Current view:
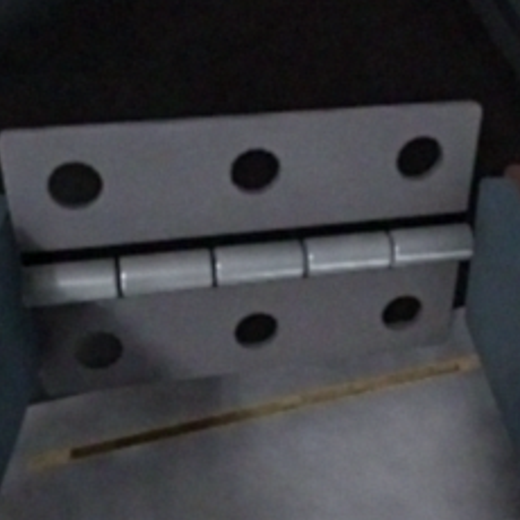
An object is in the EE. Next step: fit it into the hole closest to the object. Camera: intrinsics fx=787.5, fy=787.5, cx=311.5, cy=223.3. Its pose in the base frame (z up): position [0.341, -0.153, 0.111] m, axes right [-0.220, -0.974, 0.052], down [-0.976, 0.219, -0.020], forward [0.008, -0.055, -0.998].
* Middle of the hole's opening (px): [265, 409]
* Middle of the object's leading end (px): [256, 367]
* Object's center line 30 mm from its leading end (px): [254, 143]
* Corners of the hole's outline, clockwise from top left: [70, 449], [455, 360], [460, 370], [68, 461]
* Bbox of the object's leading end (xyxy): [46, 339, 446, 398]
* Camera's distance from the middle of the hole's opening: 10.2 cm
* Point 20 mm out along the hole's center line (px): [232, 282]
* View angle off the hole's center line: 46.4°
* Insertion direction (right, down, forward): [0.16, 0.84, 0.52]
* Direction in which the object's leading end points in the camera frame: [-0.03, 0.86, 0.52]
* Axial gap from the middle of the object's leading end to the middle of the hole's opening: 7 mm
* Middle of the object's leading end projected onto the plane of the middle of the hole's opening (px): [266, 405]
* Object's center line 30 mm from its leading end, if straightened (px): [198, 148]

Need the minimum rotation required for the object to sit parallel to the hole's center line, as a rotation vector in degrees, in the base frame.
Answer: [-6, 1, 9]

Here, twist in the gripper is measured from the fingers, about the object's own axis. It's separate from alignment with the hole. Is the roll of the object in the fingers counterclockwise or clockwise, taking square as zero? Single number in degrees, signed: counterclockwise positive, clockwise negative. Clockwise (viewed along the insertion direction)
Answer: 9.3

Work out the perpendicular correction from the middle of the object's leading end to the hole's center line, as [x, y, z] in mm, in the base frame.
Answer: [-0.4, 0.2, 0.6]

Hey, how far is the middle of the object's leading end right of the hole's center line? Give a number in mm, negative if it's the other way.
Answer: 0

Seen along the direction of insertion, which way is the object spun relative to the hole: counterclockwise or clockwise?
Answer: It's spun counterclockwise.

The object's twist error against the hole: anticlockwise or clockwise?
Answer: The twist error is anticlockwise.

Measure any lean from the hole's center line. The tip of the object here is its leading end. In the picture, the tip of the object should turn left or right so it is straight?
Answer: right

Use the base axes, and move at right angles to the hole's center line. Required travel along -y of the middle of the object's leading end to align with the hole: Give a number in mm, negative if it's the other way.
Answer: 0

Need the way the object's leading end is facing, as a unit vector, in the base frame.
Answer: [-0.82, 0.19, -0.53]
